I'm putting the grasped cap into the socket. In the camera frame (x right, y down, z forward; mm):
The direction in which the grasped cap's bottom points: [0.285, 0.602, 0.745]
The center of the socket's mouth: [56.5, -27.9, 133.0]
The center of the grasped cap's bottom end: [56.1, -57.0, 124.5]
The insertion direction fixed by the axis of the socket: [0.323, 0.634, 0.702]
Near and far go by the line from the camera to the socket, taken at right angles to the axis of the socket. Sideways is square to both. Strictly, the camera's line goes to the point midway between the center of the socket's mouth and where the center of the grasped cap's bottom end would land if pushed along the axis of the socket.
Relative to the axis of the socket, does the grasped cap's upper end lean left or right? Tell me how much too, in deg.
right, 3°
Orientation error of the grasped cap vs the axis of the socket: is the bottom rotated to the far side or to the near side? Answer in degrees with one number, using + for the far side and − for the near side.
2
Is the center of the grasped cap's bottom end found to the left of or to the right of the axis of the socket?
right
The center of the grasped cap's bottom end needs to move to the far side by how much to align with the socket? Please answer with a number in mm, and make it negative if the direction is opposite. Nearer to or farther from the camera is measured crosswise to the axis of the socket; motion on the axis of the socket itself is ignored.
-17.4
